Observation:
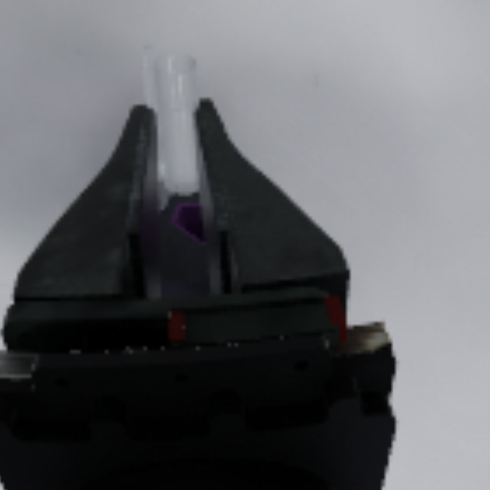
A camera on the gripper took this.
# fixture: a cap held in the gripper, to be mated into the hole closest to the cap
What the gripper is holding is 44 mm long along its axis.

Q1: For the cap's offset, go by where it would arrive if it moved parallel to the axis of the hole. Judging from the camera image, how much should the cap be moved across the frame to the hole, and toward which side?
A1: 7 mm toward the right
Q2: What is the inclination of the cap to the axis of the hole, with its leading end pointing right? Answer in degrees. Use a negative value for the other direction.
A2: 1
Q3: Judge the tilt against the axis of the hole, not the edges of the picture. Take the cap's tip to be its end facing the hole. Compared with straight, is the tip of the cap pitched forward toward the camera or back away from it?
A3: The tip is pitched forward toward the camera.
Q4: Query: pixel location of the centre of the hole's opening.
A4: [206, 221]
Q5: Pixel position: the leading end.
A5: [179, 181]
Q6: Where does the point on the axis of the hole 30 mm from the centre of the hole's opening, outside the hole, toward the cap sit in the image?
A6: [203, 161]
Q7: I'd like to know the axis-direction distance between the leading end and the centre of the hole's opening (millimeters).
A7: 19 mm
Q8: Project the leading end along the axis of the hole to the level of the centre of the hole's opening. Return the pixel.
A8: [182, 217]
